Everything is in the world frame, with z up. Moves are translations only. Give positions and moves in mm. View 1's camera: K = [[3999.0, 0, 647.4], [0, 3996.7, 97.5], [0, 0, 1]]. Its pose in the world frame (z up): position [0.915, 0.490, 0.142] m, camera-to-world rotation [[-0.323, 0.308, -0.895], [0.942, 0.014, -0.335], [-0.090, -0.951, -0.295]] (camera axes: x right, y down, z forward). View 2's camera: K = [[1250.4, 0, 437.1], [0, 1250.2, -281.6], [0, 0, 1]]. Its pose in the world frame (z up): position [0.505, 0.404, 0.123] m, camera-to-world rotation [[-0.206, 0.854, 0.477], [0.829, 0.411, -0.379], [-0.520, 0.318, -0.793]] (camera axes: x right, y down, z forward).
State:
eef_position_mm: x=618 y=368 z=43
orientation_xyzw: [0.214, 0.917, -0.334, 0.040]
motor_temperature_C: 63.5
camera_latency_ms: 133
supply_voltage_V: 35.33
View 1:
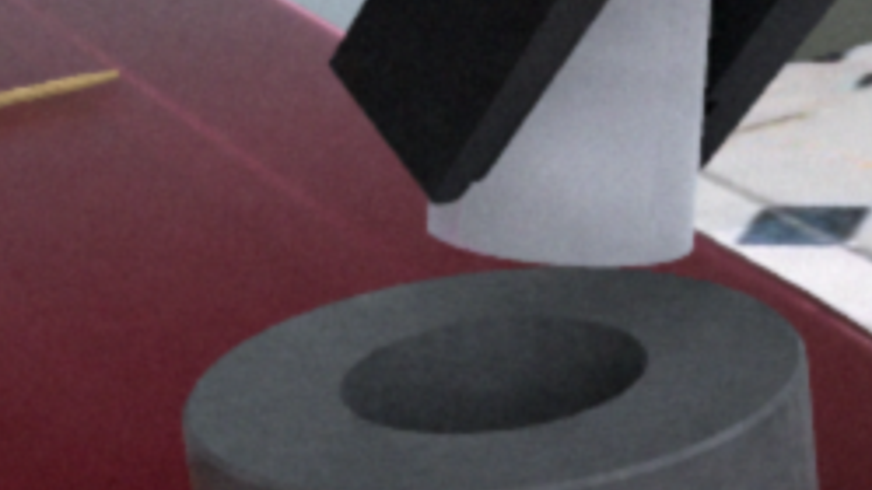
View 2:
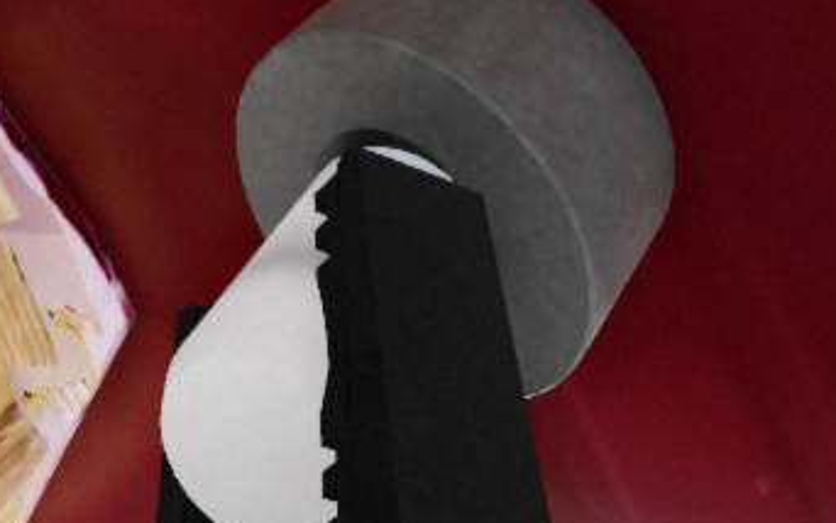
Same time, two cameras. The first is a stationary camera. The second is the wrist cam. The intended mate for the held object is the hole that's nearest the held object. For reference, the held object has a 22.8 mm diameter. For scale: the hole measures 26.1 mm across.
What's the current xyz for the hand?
x=618 y=368 z=43
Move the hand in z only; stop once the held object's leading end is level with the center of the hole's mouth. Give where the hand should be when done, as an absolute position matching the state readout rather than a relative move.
x=618 y=368 z=34
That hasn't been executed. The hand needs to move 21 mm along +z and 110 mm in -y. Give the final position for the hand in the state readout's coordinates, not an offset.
x=618 y=258 z=64
